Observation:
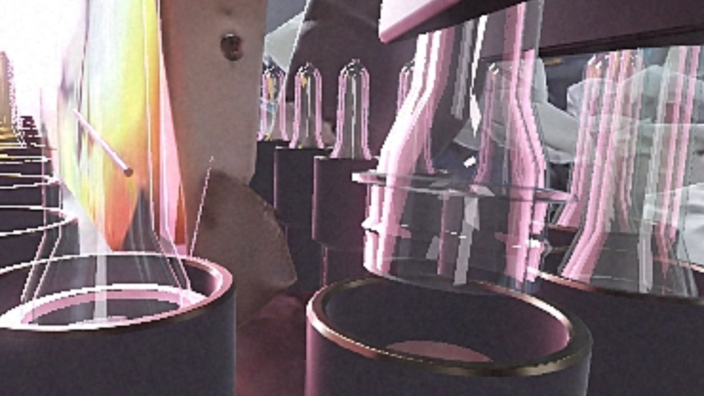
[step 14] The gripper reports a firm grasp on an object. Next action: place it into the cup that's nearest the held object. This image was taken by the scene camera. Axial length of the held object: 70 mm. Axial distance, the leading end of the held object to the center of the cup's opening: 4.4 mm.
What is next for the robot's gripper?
Tilt the object's tail end 2° left and 5° towards the camera, pivoting on its lower end. Shift the object 3.0 mm towards the camera. Then push it straight in.
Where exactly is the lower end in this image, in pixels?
x=448, y=274
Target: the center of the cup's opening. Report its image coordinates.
x=441, y=308
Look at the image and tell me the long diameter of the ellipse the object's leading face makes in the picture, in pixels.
177 px
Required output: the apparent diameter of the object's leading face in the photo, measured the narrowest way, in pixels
31 px
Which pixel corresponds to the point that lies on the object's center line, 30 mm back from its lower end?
x=472, y=68
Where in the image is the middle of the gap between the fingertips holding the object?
x=436, y=11
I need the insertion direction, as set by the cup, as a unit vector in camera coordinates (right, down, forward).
[-0.03, 0.99, 0.16]
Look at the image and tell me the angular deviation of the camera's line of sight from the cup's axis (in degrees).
71°
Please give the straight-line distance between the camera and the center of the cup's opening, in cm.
7.9 cm
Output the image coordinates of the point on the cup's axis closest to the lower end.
x=444, y=279
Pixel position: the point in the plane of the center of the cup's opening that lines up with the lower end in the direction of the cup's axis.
x=446, y=302
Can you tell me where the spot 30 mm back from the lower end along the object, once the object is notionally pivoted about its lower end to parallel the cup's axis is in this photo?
x=464, y=65
